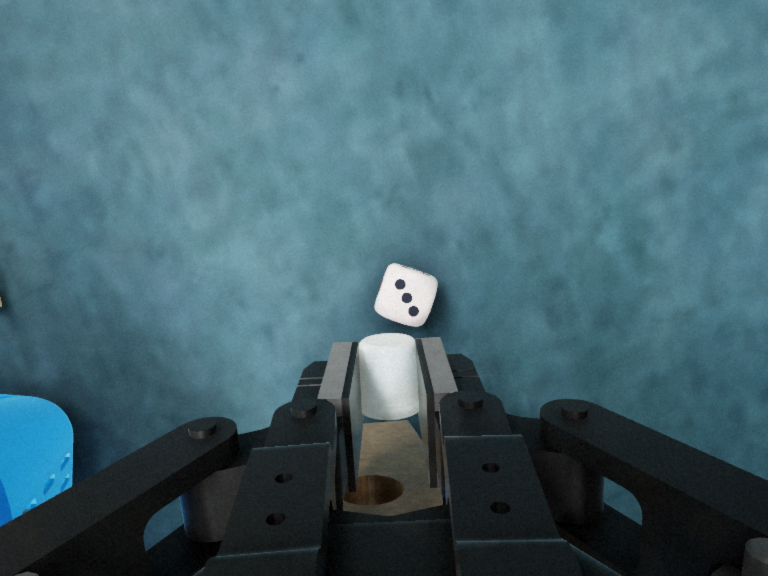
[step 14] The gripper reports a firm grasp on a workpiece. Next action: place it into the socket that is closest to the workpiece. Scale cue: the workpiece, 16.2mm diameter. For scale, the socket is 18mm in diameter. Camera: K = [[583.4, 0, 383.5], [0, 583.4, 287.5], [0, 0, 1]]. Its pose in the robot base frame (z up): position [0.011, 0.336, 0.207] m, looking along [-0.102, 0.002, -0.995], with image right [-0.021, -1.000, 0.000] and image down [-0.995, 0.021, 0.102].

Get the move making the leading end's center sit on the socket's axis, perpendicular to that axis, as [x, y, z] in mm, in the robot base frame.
[0.0, 6.0, 0.0]
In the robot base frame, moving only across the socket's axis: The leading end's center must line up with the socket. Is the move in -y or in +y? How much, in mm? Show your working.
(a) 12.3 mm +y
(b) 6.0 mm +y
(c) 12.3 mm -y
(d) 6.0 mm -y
Move right ≈ -6.0 mm, along [0.00, -1.00, -0.01]
Move away from the camera ≈ 0.0 mm, along [0.00, 0.01, -1.00]
y: -6.0 × -1.0 + 0.0 × 0.01 = 6.0 mm
=> b
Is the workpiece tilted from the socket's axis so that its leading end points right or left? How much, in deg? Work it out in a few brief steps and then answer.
Leading end at [390, 408]
10 mm back along its center line: [388, 371]
If it were straight, that would be at [390, 370]
The difference has a component of 1.2 px left
At about 3.82 px/mm, that's 1.2 / 3.82 = 0.3 mm
Its tail end leans asin(0.3 / 10) = 2° that way, so its leading end points right
=> right, 2°
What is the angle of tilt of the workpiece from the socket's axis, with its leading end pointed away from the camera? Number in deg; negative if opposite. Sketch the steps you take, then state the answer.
If it were straight, the workpiece would be seen about 73° from end-on
It's seen about 68° from end-on
Its tail end leans 73 - 68 = 5° towards the camera, so its leading end points away from the camera
=> 5
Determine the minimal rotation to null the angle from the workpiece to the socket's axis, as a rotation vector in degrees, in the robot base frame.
[0, 5, -2]
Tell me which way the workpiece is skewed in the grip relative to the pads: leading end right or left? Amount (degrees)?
0°
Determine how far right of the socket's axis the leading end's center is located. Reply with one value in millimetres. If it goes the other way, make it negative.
6.0
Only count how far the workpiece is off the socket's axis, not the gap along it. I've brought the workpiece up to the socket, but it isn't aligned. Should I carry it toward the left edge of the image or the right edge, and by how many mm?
The left edge, 6.0 mm
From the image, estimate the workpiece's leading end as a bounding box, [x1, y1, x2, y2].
[360, 396, 421, 420]
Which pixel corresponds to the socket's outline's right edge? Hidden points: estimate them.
[403, 488]
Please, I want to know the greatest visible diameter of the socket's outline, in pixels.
67 px
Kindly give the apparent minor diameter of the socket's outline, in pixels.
30 px
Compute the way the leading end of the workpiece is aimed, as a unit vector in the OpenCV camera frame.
[0.05, 0.98, 0.18]
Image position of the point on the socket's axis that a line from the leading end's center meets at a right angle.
[368, 408]
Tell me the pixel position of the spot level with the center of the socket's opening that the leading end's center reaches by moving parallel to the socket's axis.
[392, 488]
